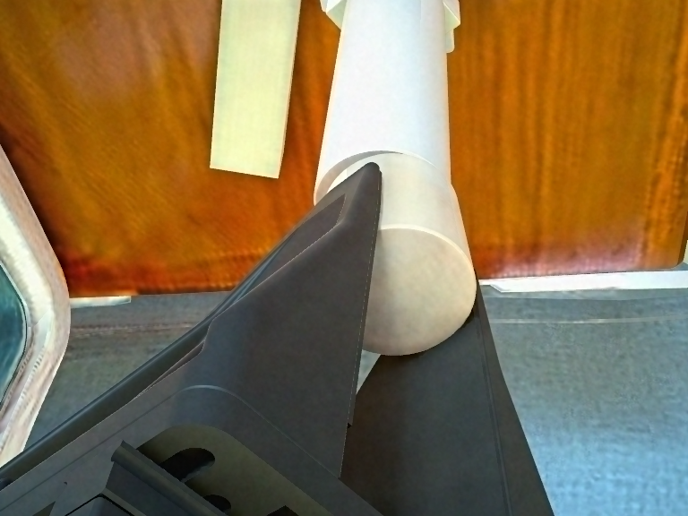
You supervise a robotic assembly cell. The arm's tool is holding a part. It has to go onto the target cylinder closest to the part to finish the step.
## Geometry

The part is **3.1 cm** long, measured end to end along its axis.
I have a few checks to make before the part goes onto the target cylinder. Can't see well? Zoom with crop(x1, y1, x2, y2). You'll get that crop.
crop(230, 50, 560, 380)
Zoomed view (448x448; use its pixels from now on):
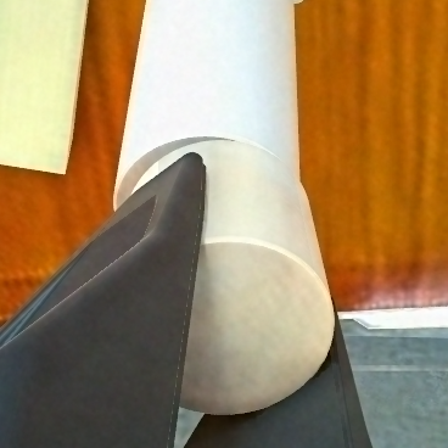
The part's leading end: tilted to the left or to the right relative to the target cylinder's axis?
left
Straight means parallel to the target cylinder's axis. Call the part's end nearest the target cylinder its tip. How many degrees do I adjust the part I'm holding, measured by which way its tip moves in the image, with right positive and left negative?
3.7°
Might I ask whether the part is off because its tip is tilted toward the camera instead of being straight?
No
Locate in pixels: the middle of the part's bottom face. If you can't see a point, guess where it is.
(217, 222)
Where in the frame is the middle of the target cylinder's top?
(206, 211)
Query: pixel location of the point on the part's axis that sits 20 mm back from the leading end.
(223, 290)
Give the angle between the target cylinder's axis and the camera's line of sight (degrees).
39.4
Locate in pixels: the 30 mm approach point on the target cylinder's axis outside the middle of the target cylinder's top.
(199, 346)
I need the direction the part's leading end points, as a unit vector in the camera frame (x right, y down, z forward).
[0.00, -0.54, 0.84]
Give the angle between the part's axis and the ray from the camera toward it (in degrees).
29.5
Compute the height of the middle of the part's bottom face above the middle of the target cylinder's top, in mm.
2.9
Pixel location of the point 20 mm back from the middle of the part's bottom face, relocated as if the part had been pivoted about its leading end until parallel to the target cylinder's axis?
(213, 310)
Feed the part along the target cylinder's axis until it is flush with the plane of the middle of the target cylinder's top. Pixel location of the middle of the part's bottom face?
(217, 210)
